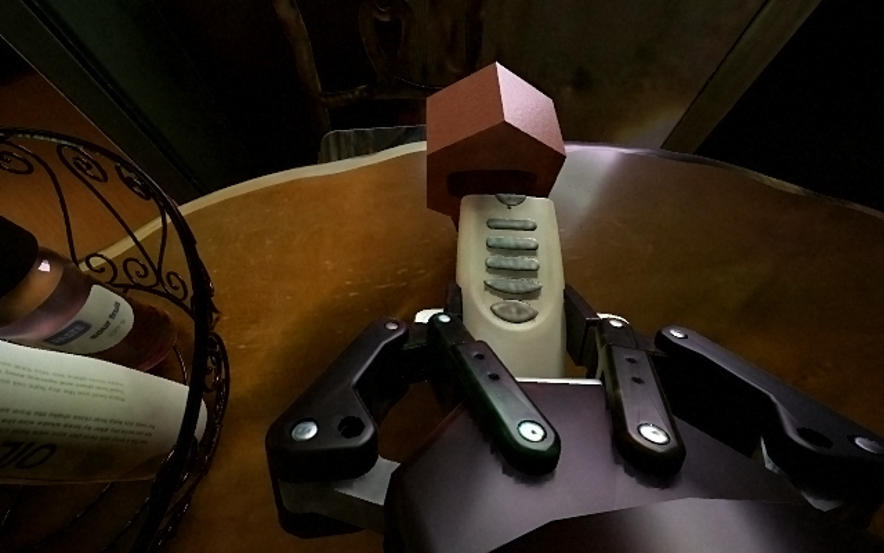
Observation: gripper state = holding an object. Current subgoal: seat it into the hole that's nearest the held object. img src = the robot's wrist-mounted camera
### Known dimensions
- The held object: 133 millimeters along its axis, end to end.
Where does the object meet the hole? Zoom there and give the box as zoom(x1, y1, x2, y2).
zoom(350, 100, 700, 450)
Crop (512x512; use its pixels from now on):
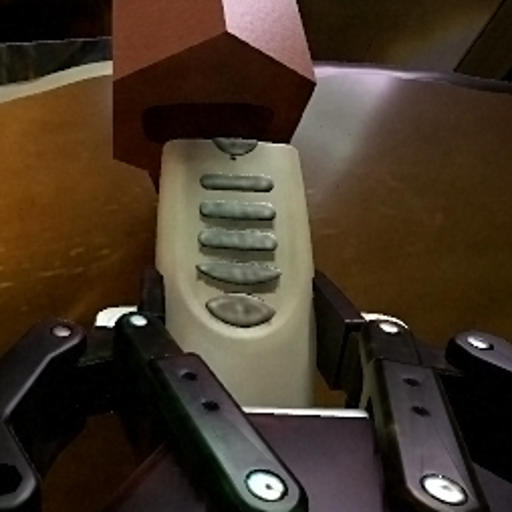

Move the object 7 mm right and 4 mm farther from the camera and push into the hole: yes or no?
No. That move goes the wrong way. Tilt the object's rear end 4.7° right and 3.9° closer to the camera, pivoting on its leading end. Shift the object 7 mm left and 4 mm farther from the camera. Then slide it straight in.

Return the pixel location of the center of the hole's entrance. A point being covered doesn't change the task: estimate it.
[206, 125]

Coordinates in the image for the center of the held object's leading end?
[227, 154]

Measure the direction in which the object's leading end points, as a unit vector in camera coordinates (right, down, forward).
[0.04, -0.92, 0.39]

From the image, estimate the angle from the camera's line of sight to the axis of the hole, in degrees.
48.3°

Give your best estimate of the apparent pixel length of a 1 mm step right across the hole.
2.6

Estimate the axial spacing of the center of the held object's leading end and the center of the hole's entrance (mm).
19 mm

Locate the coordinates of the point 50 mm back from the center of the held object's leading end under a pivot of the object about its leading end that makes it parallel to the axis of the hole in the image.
[243, 277]

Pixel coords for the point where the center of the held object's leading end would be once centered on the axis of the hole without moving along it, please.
[210, 164]
